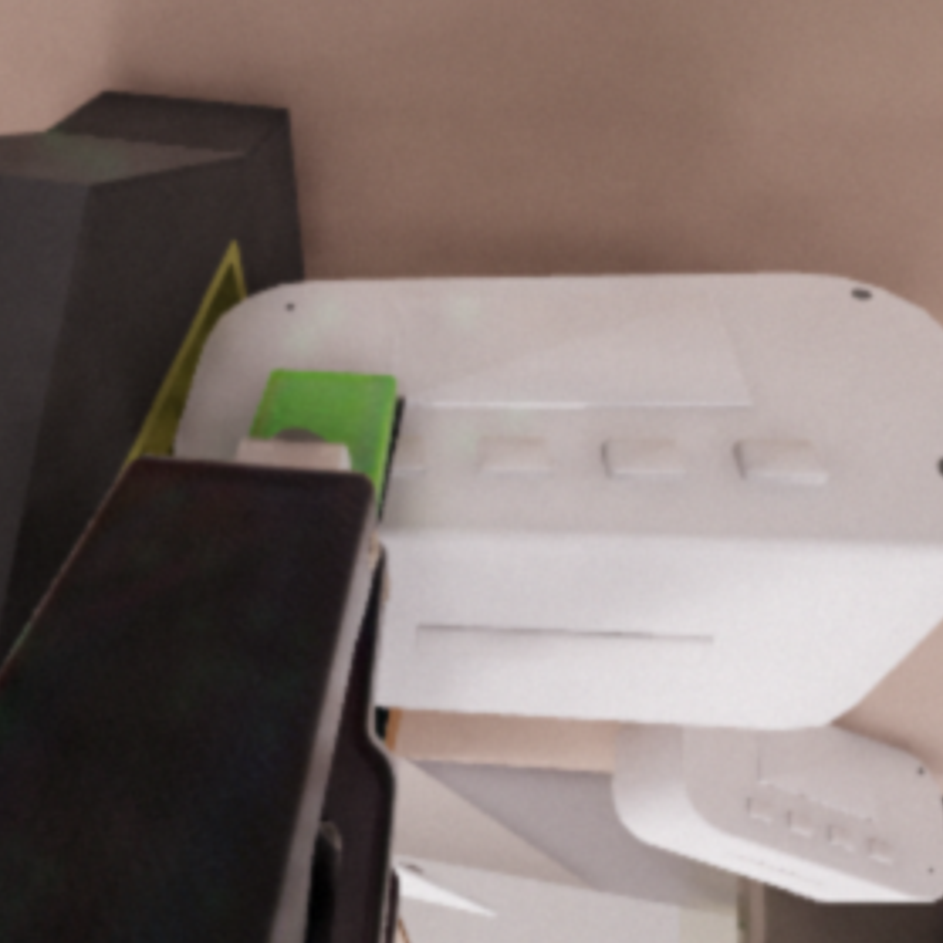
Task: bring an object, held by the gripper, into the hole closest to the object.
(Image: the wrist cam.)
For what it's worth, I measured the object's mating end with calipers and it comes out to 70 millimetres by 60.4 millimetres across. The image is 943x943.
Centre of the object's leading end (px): [216, 489]
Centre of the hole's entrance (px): [200, 489]
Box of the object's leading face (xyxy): [162, 315, 251, 645]
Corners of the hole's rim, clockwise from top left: [232, 258], [268, 443], [173, 695], [82, 571]
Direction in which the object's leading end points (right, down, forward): [-0.99, -0.02, 0.13]
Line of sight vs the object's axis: 75°
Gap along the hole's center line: 4.9 mm
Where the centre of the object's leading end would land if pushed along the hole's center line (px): [195, 485]
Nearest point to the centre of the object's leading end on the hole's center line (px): [221, 493]
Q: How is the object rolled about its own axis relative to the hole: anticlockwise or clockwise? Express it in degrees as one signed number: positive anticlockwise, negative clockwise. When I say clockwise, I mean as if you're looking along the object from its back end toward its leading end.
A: -9
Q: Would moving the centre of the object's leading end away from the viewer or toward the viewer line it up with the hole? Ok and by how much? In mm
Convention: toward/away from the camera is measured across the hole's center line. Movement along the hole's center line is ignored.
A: Unclear from this view: probably between 2.0 mm toward and 8.0 mm away. A closer look or another angle would help.
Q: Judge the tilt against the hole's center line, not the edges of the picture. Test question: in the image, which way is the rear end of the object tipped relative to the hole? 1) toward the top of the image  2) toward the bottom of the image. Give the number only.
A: 1
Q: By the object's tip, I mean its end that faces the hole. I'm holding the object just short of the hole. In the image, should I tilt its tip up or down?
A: Up
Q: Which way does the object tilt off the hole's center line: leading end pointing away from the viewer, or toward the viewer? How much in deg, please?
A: Toward, 4°
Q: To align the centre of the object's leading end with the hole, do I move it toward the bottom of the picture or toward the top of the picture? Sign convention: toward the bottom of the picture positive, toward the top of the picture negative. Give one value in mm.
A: 0.8
